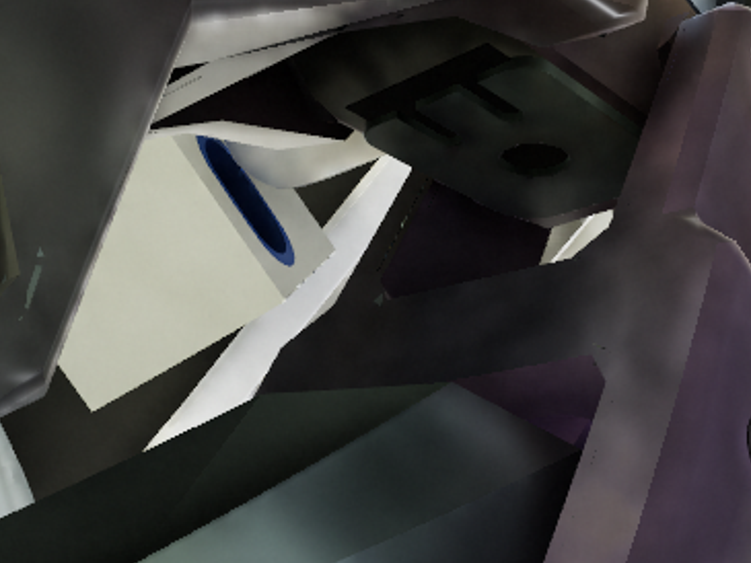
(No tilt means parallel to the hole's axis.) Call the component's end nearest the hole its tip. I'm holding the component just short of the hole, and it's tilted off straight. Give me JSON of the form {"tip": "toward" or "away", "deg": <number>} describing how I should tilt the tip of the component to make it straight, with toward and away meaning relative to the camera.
{"tip": "toward", "deg": 22}
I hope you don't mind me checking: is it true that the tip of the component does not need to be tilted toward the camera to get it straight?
No
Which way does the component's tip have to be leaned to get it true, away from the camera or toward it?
Toward
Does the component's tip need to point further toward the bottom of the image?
Yes
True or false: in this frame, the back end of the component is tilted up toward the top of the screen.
False
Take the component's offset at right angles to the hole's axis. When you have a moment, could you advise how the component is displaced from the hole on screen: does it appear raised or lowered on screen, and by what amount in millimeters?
Raised, 9 mm
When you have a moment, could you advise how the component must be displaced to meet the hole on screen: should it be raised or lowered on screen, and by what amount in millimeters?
Lowered, 9 mm
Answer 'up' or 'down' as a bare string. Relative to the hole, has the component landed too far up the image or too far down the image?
up
